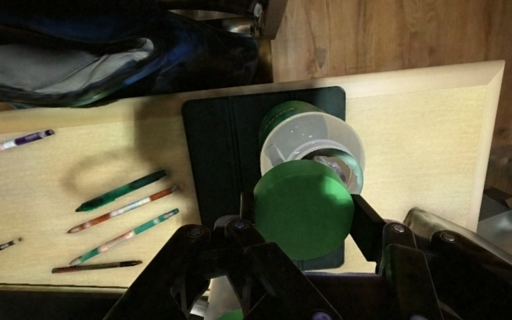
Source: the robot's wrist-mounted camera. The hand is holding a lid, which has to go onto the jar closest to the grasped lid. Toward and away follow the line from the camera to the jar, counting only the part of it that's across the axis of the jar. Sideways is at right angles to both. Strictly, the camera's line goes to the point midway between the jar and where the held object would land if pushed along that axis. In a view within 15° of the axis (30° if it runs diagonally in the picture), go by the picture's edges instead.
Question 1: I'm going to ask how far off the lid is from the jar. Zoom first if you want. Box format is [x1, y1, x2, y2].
[180, 90, 390, 300]
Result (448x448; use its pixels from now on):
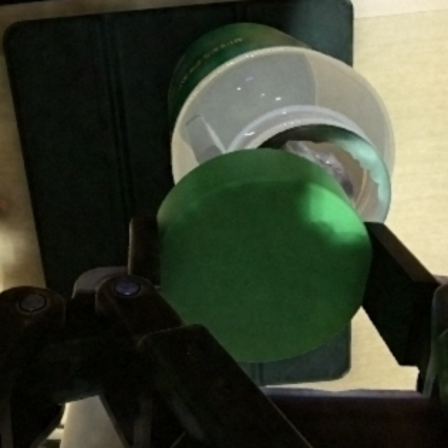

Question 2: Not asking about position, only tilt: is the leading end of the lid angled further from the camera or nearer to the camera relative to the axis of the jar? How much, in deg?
nearer, 3.9°

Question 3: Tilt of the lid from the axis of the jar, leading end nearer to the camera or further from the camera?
nearer

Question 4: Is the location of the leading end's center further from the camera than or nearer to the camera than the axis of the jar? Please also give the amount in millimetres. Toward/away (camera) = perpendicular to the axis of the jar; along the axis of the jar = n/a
further, 0.9 mm

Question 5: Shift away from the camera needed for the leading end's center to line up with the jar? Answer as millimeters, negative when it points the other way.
-0.9

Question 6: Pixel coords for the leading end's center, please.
x=253, y=241

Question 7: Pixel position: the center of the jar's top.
x=311, y=202

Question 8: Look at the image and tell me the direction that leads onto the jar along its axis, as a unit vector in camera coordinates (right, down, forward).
[-0.01, -0.30, 0.95]

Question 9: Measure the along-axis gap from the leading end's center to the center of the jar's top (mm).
4.9 mm

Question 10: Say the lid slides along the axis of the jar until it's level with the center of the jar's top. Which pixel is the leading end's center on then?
x=250, y=234

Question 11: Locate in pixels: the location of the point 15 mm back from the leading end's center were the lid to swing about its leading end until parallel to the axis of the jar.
x=262, y=266
